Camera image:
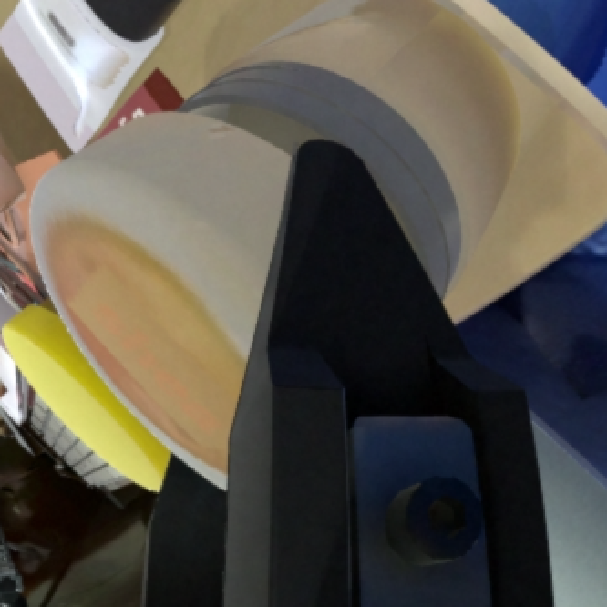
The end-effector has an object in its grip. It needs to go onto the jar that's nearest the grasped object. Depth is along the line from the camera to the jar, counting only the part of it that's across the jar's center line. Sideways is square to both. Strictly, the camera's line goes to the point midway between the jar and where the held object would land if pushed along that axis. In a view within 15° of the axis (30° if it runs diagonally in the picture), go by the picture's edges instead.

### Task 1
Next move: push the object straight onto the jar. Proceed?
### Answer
Not yet. Swing the object's rear end 3° to the right, pivoting on its leading end. Move the object 3 mm to the left and 6 mm further from the camera. Then push it straight on.

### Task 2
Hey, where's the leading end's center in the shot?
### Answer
[243, 311]

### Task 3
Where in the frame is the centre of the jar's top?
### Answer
[275, 246]

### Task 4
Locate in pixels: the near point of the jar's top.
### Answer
[357, 150]

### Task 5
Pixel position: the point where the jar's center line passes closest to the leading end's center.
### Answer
[215, 309]

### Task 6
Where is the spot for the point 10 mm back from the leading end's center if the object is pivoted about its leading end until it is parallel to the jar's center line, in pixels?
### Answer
[204, 353]

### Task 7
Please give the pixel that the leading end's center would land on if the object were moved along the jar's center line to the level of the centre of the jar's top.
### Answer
[304, 244]
